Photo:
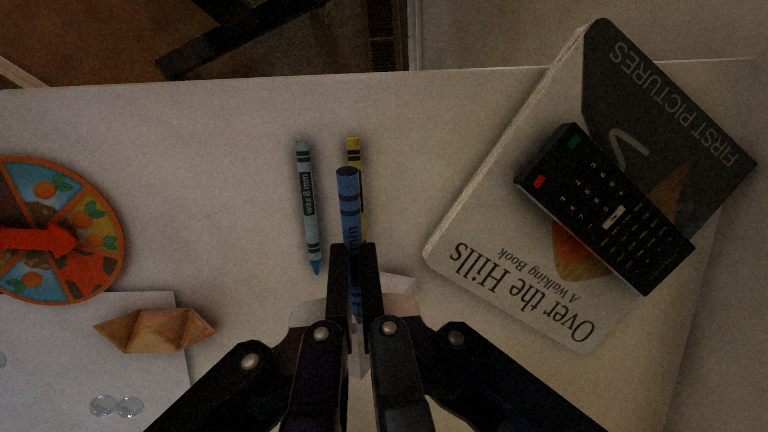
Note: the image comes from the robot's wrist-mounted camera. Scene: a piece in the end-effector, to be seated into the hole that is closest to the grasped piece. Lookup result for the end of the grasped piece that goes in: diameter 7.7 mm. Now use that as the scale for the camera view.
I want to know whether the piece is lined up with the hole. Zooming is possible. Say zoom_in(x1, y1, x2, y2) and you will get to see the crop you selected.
zoom_in(340, 260, 440, 360)
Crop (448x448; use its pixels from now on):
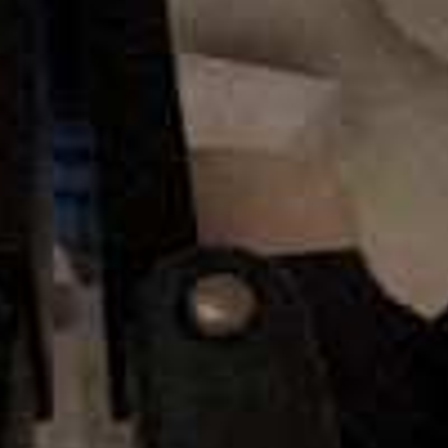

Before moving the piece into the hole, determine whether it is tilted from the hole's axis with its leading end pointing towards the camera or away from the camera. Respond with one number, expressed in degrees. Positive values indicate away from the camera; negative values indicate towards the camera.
19

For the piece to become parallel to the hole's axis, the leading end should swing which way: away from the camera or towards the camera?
Towards

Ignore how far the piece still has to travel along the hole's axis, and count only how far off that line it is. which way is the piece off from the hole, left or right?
right

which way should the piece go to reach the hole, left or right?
left
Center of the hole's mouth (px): (48, 308)
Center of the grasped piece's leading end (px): (88, 280)
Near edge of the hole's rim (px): (50, 333)
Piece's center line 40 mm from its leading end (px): (67, 27)
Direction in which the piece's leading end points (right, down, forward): [0.01, 0.82, 0.57]
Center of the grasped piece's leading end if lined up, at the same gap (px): (46, 287)
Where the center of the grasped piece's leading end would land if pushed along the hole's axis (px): (90, 301)
